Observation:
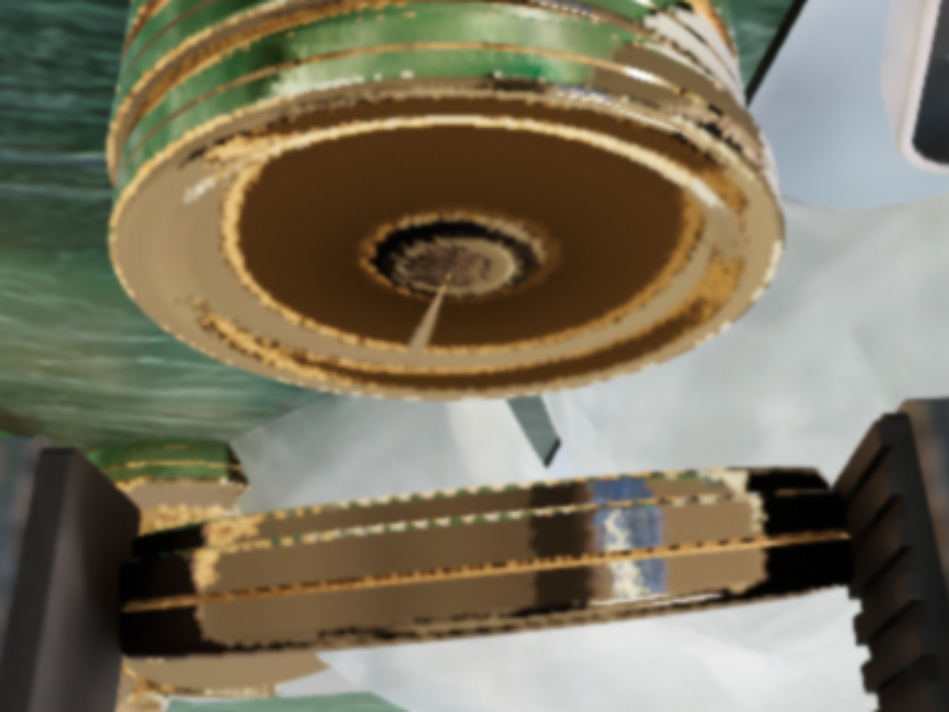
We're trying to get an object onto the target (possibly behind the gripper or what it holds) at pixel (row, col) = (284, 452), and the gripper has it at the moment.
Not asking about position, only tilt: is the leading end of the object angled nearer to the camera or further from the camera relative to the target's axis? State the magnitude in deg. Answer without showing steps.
13 deg nearer

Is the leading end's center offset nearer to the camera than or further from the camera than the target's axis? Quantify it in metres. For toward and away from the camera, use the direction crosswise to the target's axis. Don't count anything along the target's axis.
0.0066 m further

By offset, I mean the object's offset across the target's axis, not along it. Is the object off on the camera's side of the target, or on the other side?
the other side

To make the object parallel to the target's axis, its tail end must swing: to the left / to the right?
Left

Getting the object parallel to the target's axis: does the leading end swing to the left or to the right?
Right

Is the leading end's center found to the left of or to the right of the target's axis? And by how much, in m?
0.0032 m right
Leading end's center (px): (484, 509)
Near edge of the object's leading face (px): (497, 483)
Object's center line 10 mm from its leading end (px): (493, 608)
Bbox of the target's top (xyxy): [112, 90, 787, 404]
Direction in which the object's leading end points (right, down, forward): [-0.10, -0.95, 0.31]
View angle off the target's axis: 63 deg
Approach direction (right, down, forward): [-0.03, -0.85, 0.52]
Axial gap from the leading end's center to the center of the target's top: 0.0233 m
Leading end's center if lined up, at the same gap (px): (453, 491)
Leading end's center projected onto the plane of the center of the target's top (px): (480, 309)
